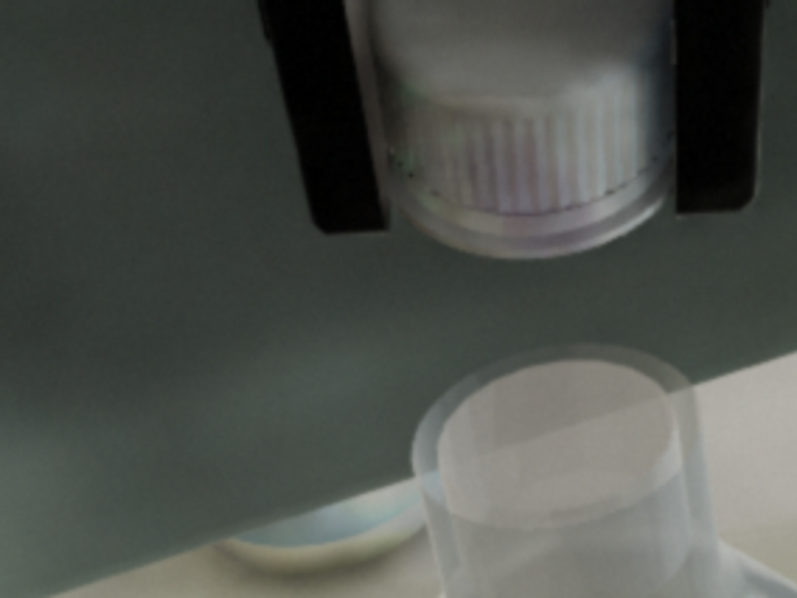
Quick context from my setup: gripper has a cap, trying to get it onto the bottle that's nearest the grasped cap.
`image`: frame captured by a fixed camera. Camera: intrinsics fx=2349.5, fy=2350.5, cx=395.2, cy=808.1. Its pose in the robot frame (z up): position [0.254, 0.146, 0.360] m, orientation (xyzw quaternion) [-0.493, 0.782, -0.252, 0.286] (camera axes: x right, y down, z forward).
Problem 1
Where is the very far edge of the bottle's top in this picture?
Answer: [542, 362]
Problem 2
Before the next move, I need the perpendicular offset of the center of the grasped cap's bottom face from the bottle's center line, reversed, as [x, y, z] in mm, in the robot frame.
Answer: [-6.0, 4.8, 0.0]
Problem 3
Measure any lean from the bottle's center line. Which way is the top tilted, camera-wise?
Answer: Toward the camera.
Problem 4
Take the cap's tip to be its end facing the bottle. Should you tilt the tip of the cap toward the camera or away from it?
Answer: toward
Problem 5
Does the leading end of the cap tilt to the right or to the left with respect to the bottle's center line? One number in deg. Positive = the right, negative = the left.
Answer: -4
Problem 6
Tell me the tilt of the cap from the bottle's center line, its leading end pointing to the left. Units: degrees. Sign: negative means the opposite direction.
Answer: +4
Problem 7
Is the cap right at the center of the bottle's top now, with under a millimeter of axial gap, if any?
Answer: No
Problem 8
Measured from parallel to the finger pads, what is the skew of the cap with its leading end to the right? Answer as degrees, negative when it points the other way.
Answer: 0
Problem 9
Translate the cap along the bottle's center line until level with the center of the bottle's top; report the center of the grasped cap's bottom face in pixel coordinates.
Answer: [576, 380]
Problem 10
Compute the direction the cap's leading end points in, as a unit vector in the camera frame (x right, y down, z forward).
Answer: [0.11, 0.51, 0.85]
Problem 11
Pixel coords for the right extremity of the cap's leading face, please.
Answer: [692, 120]
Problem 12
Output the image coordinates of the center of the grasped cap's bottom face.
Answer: [534, 145]
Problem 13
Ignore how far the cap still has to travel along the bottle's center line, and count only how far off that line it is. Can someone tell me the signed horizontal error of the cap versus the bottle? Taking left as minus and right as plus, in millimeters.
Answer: +3 mm
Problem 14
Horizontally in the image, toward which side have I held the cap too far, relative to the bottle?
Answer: The right.
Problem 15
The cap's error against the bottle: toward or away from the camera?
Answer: Away
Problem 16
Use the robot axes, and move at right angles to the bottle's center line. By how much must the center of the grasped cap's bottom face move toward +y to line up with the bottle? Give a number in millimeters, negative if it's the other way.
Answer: +5
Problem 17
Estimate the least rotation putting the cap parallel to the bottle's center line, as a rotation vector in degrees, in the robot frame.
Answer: [0, 14, 0]
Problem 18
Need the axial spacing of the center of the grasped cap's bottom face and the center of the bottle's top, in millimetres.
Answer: 25 mm
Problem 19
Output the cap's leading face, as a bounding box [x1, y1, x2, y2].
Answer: [376, 34, 693, 262]
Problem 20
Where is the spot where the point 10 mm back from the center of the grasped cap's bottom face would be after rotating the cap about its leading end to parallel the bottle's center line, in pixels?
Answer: [515, 39]
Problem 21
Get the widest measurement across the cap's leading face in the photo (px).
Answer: 319 px
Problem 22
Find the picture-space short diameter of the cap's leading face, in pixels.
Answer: 226 px
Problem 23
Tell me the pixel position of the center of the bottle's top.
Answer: [555, 433]
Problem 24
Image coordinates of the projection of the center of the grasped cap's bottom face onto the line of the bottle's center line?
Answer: [510, 196]
